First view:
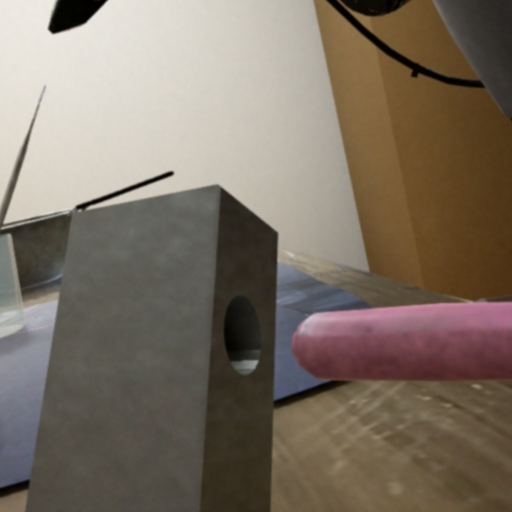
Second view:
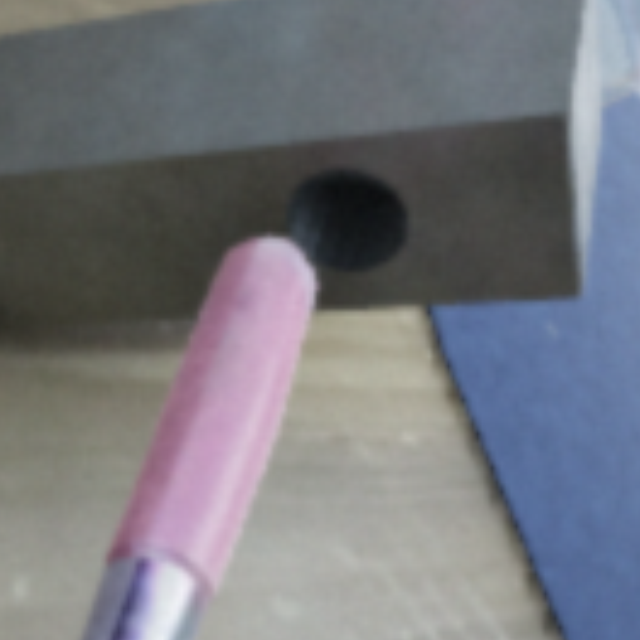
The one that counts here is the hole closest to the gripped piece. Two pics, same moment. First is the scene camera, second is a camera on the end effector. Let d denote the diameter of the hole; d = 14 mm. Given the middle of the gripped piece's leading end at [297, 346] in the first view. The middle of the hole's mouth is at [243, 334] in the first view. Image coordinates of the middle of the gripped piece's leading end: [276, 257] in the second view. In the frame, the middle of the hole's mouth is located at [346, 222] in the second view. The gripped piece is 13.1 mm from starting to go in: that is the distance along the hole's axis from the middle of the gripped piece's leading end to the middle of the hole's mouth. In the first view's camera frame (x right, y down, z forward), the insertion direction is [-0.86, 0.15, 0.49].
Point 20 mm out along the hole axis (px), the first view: [350, 326]
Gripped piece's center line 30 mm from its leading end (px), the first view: [496, 341]
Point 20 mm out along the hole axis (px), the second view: [311, 340]
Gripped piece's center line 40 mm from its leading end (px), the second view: [168, 550]
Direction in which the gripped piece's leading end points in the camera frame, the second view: [0.29, -0.78, 0.55]
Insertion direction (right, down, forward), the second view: [0.27, -0.77, 0.57]
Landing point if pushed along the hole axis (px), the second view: [300, 183]
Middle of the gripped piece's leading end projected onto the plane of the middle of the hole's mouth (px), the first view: [226, 350]
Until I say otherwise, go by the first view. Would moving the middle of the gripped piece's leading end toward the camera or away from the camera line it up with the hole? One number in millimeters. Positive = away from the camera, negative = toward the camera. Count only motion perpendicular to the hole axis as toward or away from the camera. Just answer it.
6.6
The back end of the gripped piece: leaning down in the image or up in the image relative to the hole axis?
Down
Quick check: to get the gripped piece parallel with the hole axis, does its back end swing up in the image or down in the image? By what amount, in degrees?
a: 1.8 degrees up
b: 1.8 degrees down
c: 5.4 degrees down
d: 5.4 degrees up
a
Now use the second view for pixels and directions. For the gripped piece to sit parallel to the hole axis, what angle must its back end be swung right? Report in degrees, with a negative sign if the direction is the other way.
1.2
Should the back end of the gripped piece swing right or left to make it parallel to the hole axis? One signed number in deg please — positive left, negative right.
-1.2
